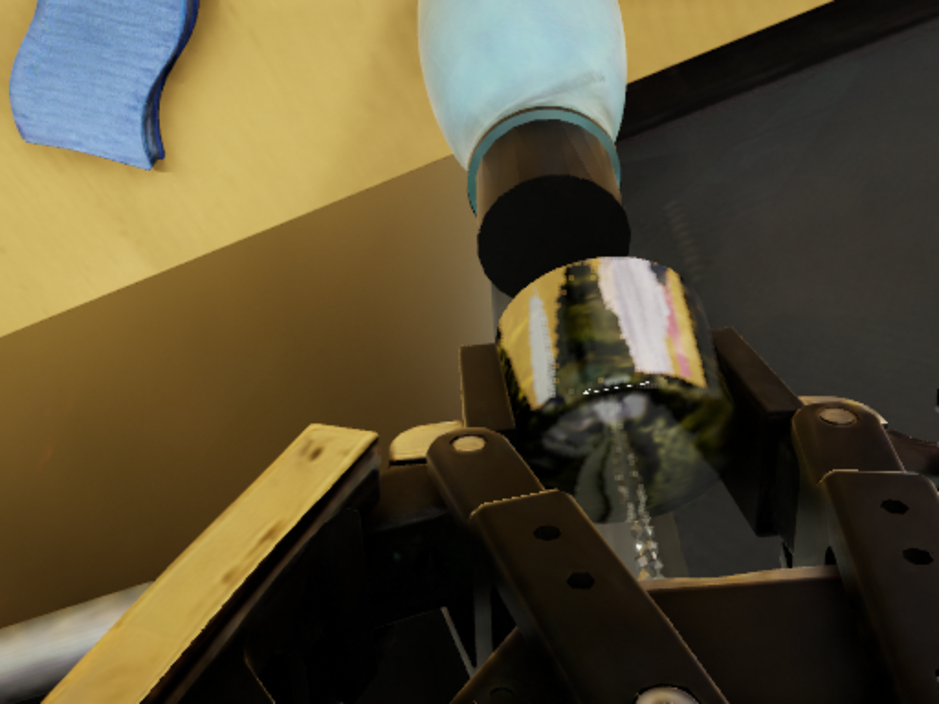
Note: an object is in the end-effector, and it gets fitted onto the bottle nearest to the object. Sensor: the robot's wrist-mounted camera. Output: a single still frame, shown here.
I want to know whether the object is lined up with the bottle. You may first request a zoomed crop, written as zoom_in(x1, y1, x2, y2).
zoom_in(320, 130, 880, 690)
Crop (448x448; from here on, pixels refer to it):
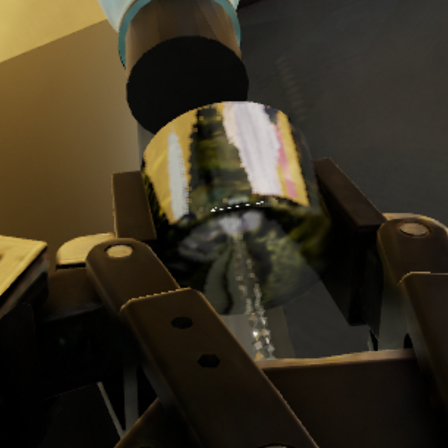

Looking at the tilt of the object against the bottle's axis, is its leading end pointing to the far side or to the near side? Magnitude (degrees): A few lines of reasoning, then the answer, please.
If it were straight, the object would be seen about 37° from end-on
It's seen about 46° from end-on
Its back end leans 46 - 37 = 9° to the far side, so its leading end points to the near side
Answer: near side, 9 degrees

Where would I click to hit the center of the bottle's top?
(187, 91)

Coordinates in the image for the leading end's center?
(223, 164)

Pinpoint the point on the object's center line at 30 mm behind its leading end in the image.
(244, 267)

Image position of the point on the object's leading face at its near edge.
(212, 102)

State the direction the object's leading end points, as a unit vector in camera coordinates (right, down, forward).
[-0.04, -0.72, 0.69]

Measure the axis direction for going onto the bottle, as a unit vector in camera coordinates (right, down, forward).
[-0.01, -0.61, 0.79]

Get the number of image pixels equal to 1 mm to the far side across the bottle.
3.1

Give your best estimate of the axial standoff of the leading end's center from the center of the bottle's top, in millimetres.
35.2 mm

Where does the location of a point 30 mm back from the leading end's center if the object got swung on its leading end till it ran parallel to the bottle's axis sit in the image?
(242, 252)

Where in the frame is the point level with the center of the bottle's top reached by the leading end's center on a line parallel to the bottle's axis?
(207, 86)

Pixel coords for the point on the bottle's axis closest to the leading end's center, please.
(200, 169)
